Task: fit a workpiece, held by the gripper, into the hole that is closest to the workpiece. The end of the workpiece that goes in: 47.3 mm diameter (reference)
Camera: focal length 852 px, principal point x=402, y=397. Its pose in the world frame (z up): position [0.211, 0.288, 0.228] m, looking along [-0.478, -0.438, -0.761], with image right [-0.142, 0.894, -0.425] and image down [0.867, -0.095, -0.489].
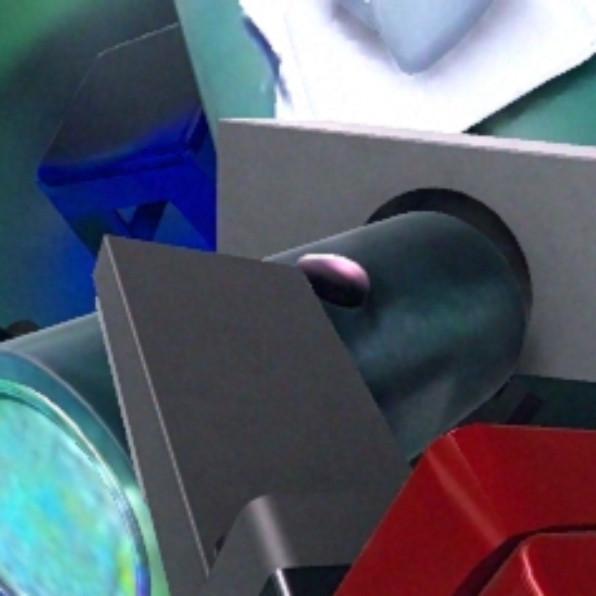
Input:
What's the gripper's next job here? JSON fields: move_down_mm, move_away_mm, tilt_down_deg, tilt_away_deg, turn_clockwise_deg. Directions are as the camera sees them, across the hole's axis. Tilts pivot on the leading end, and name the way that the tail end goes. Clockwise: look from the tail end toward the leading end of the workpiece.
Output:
{"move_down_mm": -4.2, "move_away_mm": -0.1, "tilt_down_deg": -3, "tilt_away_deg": -4, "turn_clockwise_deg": 0}
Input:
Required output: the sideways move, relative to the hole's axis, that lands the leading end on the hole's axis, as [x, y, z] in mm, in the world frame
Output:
[-3.0, -0.7, 2.9]
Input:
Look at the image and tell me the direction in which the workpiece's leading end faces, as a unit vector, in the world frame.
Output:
[-0.74, 0.13, -0.66]
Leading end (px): x=434, y=312
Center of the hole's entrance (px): x=434, y=292
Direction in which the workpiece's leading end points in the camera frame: [0.50, -0.33, 0.80]
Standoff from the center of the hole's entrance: 4 mm
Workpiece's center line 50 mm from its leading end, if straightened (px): x=316, y=361
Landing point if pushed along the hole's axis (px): x=440, y=309
